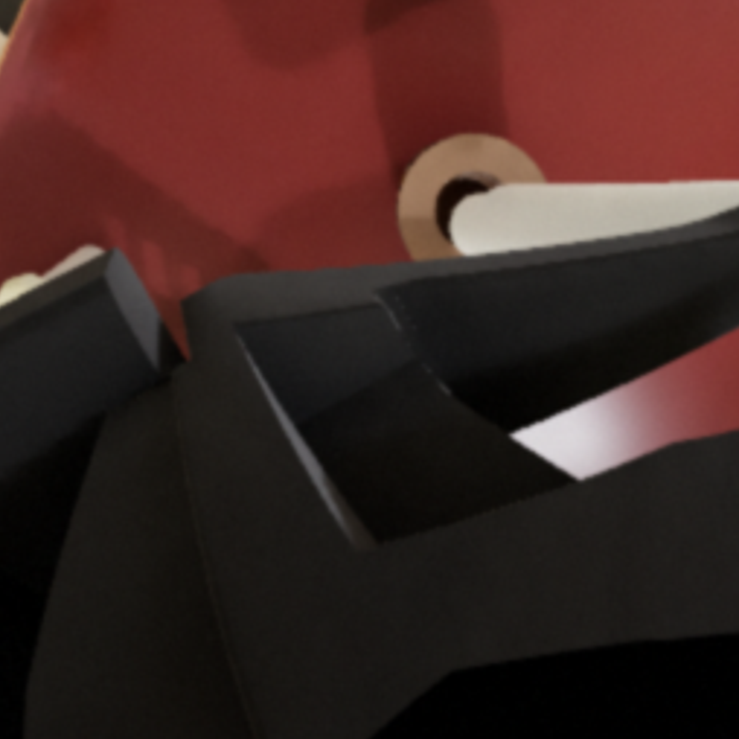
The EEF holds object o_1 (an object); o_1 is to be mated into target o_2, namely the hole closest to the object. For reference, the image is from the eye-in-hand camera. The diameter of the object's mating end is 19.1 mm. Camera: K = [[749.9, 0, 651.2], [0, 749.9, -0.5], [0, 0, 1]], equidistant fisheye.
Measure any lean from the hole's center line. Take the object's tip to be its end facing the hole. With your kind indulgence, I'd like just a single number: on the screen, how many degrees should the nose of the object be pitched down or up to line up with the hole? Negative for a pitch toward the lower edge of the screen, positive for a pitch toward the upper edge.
-2°
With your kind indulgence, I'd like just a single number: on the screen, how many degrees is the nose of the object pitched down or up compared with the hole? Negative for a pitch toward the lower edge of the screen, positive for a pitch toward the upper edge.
+2°
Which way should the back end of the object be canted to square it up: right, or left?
It should be canted left.
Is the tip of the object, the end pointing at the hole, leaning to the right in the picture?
No
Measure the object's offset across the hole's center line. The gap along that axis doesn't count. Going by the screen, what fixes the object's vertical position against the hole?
Bring it higher
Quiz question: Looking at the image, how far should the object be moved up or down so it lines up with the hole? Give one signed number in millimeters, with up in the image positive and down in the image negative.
+4 mm
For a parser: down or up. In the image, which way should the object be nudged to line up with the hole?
up
